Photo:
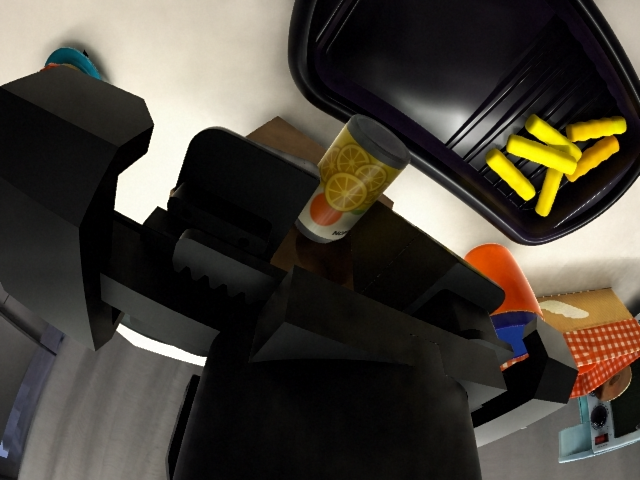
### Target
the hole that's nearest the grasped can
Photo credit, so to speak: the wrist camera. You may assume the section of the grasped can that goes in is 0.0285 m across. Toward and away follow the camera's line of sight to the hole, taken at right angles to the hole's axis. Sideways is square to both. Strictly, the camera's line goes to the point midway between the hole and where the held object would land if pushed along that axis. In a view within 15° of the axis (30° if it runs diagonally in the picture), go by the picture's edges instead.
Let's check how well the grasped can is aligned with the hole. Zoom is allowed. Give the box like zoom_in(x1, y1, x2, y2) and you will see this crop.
zoom_in(190, 140, 440, 390)
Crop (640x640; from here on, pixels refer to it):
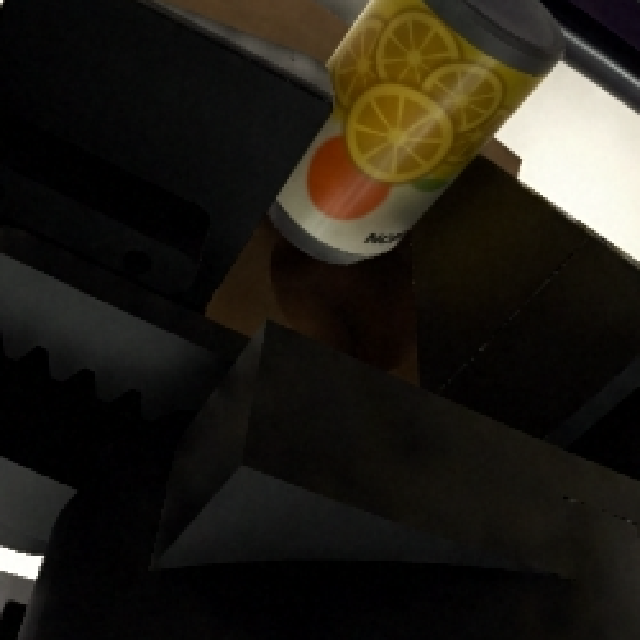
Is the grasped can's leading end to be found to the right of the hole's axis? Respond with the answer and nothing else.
No
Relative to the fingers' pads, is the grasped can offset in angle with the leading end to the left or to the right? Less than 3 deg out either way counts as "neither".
neither
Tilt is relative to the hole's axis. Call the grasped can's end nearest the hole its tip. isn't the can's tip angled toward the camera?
yes
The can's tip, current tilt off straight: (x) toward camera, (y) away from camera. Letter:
x
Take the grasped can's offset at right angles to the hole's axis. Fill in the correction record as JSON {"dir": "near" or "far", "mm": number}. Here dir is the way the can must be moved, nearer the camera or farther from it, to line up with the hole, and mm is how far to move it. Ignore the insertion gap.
{"dir": "near", "mm": 1.8}
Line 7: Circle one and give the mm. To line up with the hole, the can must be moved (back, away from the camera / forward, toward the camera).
Forward, toward the camera, 1.8 mm
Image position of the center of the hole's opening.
(352, 290)
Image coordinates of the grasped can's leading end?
(319, 213)
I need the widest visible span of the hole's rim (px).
180 px
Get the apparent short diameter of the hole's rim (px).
128 px
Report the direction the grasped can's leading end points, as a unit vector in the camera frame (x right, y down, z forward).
[-0.50, 0.59, 0.63]
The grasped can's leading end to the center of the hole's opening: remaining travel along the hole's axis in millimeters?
7.2 mm
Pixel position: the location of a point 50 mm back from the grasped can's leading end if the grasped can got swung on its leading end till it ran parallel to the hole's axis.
(483, 17)
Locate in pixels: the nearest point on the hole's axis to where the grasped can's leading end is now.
(371, 270)
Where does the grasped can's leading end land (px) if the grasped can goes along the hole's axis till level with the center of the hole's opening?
(301, 235)
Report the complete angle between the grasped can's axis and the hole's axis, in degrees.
5.1 deg
